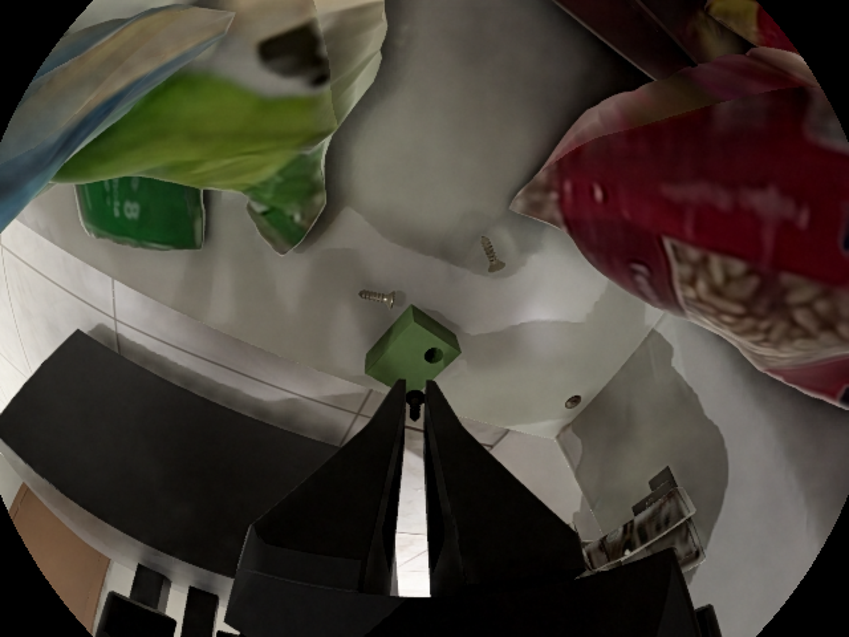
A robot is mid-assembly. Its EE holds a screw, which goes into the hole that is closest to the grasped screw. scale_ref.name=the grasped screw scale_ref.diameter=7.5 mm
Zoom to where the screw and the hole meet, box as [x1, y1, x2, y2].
[330, 320, 470, 460]
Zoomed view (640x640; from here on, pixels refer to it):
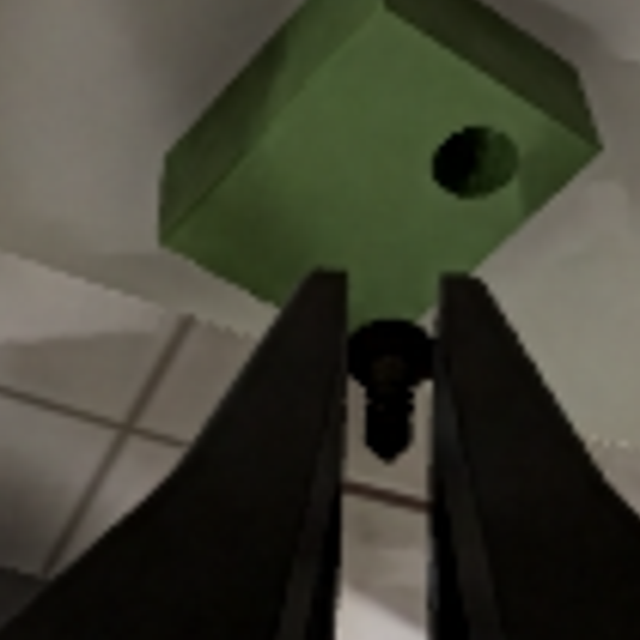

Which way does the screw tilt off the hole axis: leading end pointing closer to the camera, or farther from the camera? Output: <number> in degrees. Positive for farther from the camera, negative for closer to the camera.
4.9

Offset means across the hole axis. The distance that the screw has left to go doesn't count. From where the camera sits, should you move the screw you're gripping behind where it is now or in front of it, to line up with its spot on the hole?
Behind

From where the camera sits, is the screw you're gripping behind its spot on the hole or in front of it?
In front

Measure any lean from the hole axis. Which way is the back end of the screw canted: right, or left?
It's canted left.

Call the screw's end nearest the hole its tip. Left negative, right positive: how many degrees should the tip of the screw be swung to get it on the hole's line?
-5.3°
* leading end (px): (390, 351)
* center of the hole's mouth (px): (475, 163)
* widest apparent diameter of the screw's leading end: 96 px
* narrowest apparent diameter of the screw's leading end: 71 px
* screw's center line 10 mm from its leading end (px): (388, 438)
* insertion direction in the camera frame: [-0.10, -0.51, 0.85]
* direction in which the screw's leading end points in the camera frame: [0.00, -0.45, 0.89]
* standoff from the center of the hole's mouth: 24.9 mm
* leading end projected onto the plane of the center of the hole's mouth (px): (369, 164)
